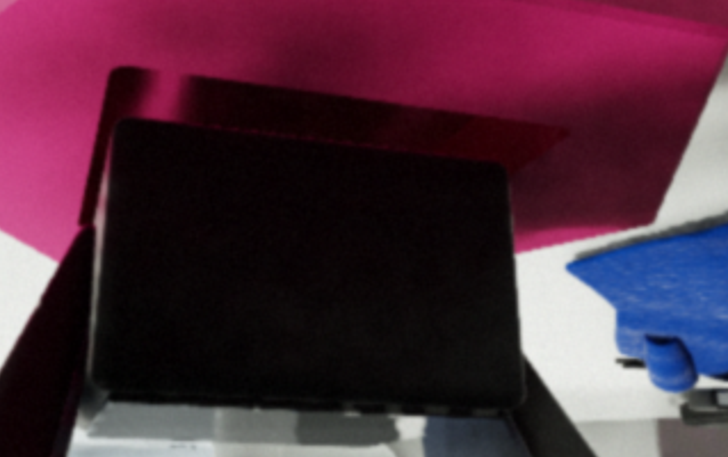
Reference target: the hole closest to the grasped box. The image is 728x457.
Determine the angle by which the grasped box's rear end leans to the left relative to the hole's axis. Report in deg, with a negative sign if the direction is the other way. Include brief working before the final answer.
Leading end at (273, 203)
30 mm back along its center line: (268, 422)
If it were straight, that would be at (269, 421)
The difference has a component of 1.3 px to the left
At about 7.73 px/mm, that's 1.3 / 7.73 = 0.2 mm
Its rear end leans asin(0.2 / 30) = 0° that way
=> 0
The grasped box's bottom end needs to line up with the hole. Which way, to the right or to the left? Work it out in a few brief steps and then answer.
Leading end at (273, 203), hole at (290, 186)
Gap along the axis ≈ 0.5 mm
Pushed straight in, it lands at (273, 199)
Its miss has a component of 16.8 px to the left
Scale that way ≈ 7.24 px/mm
Offset = 16.8 / 7.24 = 2.3 mm
=> Right
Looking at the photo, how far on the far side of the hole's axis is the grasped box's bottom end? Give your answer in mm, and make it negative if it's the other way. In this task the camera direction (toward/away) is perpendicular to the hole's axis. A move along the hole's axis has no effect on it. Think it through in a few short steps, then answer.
Leading end at (273, 203), hole at (290, 186)
Gap along the axis ≈ 0.5 mm
Pushed straight in, it lands at (273, 199)
Its miss has a component of 14.0 px further from the camera
Scale that way ≈ 2.53 px/mm
Offset = 14.0 / 2.53 = 5.5 mm
=> 5.5
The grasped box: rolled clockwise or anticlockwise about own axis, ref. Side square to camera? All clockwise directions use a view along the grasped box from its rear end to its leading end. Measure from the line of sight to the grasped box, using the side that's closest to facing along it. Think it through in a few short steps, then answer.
Across its leading end, its midline runs from (100, 185) to (430, 219)
Square to the camera, that would run from (102, 199) to (442, 206)
So it's rolled about 14° clockwise
=> Clockwise
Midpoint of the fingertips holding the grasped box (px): (272, 243)
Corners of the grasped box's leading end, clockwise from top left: (115, 108), (513, 157), (372, 263), (90, 238)
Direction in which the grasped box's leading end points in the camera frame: [0.01, -0.94, 0.34]
